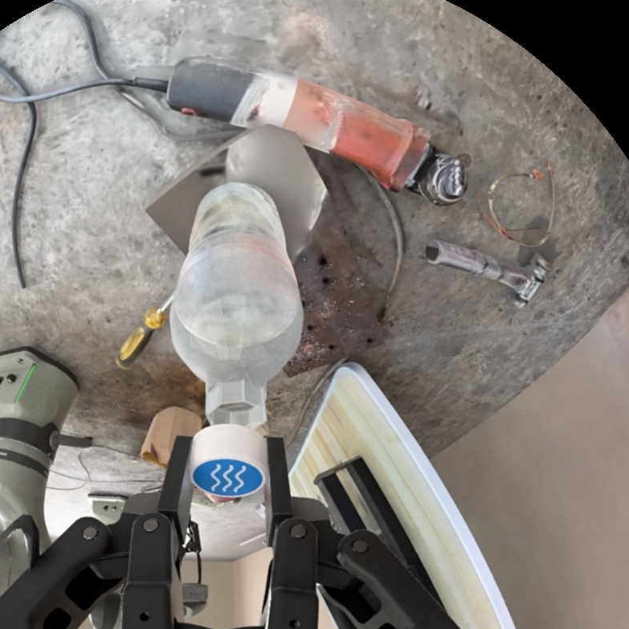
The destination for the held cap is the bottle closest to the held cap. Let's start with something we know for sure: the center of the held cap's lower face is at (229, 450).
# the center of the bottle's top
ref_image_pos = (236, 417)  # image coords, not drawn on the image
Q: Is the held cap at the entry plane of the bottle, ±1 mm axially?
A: no

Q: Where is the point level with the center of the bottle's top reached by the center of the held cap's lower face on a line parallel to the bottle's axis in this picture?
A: (229, 422)

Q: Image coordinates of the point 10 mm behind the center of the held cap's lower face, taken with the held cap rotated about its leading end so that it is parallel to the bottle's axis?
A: (229, 473)

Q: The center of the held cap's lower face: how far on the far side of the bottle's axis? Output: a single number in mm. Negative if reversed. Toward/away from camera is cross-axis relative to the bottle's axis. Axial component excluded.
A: +4

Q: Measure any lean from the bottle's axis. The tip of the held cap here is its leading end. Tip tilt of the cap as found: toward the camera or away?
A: As found, the tip is tilted 12° away from the camera.

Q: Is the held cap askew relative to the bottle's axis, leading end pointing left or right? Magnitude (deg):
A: 3° right

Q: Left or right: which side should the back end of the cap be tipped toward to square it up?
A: Right

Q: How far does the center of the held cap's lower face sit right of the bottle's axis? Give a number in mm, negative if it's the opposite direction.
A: -3

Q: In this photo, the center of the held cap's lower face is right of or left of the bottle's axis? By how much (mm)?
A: 3 mm left
